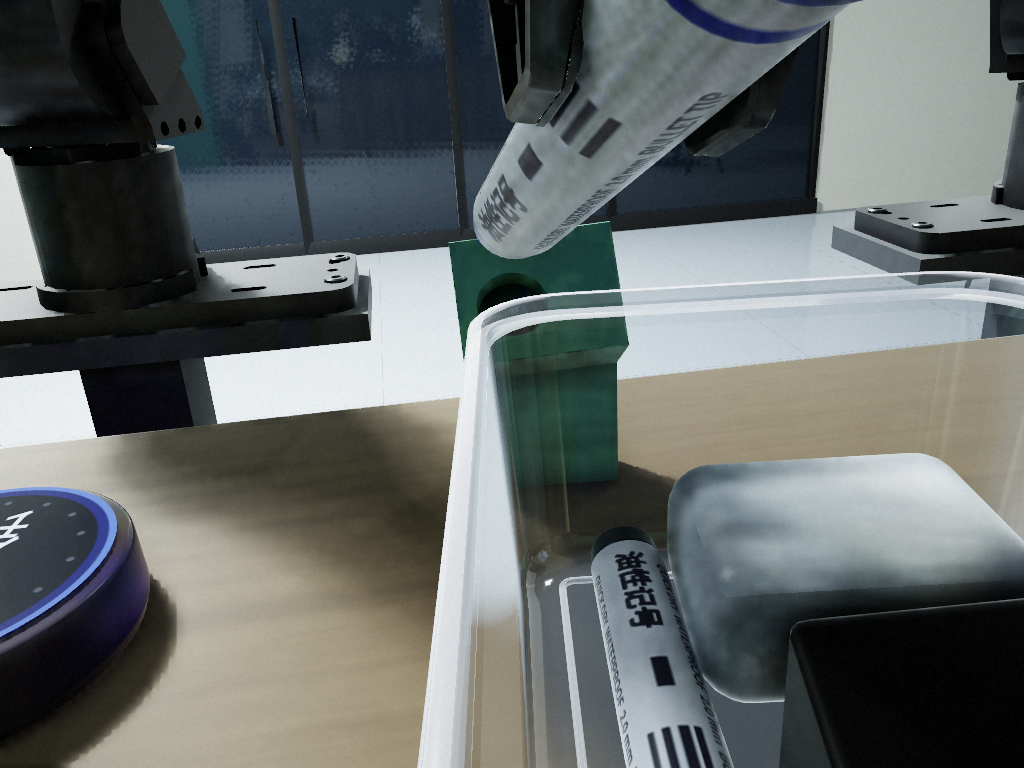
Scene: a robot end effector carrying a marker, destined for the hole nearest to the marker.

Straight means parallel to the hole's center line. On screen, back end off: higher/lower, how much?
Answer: Lower, 6°
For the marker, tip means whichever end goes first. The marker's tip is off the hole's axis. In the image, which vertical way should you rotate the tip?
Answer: Down
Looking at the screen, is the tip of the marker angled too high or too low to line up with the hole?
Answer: Too high
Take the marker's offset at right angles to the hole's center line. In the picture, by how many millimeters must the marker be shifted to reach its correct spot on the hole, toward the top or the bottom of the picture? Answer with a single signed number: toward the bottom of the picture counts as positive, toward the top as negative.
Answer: +3.1 mm
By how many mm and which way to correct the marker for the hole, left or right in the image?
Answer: 0.7 mm left
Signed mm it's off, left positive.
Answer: -0.7 mm
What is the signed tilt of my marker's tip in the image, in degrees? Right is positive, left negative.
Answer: -11°
